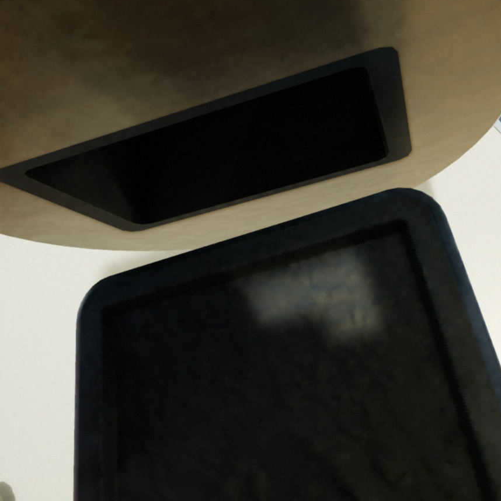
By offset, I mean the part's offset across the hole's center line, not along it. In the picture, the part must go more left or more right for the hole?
More left
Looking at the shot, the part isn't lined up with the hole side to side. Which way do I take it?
Left
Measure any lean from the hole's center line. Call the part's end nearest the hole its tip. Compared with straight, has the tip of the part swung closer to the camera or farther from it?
farther
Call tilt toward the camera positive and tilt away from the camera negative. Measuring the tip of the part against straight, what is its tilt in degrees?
-6.3°
